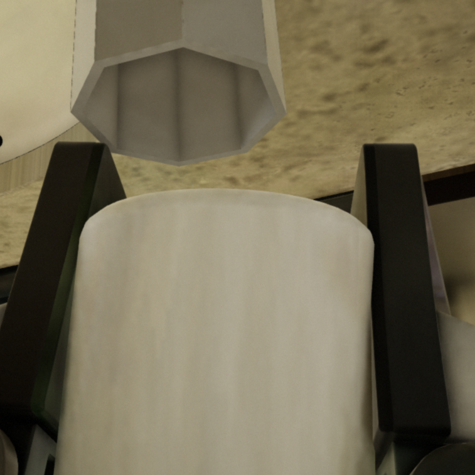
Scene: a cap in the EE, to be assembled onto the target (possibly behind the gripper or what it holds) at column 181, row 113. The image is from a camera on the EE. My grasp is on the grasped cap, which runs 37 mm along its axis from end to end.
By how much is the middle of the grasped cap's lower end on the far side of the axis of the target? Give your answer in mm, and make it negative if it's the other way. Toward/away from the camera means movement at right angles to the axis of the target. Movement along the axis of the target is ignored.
-2
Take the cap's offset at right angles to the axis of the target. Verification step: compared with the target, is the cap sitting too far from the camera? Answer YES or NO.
NO
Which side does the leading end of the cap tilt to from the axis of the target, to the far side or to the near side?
near side
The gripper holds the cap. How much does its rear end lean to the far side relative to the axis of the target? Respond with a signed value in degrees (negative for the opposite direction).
6.2
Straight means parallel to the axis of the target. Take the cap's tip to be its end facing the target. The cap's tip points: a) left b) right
b
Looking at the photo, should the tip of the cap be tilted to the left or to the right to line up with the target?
To the left.
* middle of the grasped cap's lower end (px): (228, 232)
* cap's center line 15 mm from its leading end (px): (224, 354)
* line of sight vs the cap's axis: 73.1°
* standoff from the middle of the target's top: 20 mm
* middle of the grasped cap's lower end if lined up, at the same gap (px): (185, 241)
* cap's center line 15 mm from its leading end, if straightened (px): (236, 352)
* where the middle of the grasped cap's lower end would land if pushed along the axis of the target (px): (221, 101)
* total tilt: 7.9°
